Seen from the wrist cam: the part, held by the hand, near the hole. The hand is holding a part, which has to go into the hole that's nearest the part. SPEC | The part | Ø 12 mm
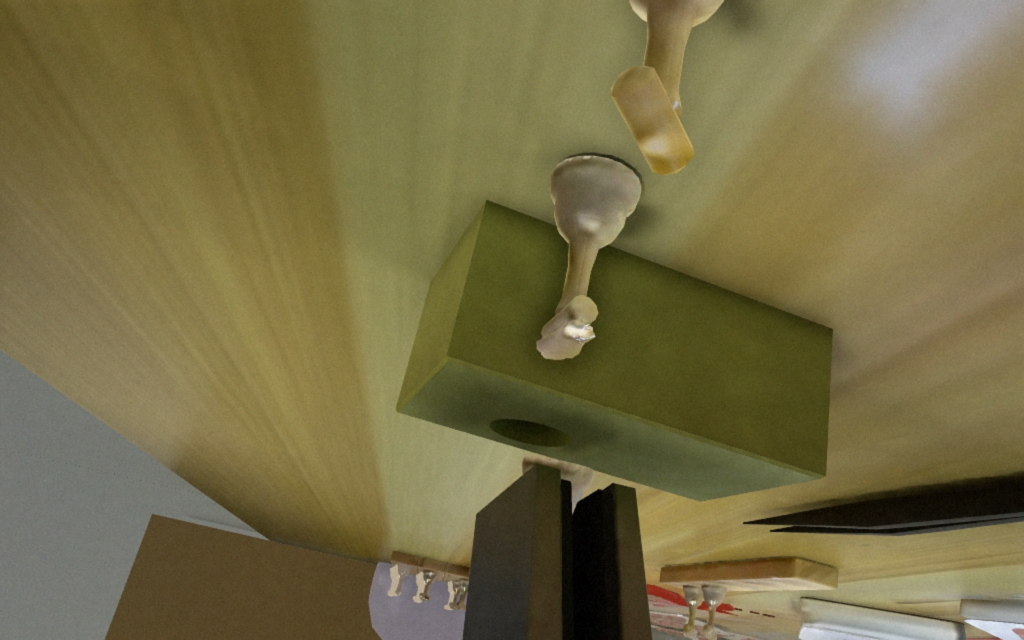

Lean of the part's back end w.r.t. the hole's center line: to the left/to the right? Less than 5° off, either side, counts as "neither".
neither
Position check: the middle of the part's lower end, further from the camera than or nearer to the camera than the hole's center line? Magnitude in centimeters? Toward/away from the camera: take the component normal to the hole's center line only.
further, 0.26 cm
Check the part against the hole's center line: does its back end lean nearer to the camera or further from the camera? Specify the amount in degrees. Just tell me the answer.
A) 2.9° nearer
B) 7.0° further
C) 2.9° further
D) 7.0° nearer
B
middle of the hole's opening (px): (530, 433)
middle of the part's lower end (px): (558, 464)
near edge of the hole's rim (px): (531, 421)
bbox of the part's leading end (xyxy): [522, 456, 594, 472]
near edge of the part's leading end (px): (560, 460)
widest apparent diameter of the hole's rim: 84 px
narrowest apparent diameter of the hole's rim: 22 px
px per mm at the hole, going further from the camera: 1.6
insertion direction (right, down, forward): [0.20, -0.90, 0.39]
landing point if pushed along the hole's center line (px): (562, 444)
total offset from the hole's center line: 0.61 cm
